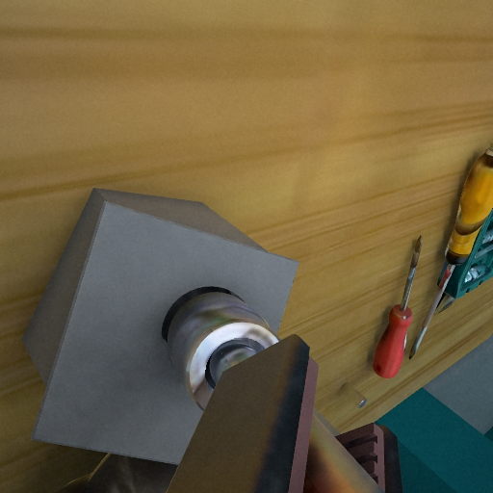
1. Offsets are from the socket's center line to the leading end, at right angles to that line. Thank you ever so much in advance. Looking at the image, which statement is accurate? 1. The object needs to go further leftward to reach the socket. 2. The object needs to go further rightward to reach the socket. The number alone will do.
1
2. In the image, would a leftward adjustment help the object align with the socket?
Yes
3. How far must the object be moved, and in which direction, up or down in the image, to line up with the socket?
1.3 mm up
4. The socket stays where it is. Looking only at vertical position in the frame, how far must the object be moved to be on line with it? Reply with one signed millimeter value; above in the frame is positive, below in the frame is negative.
+1.3 mm
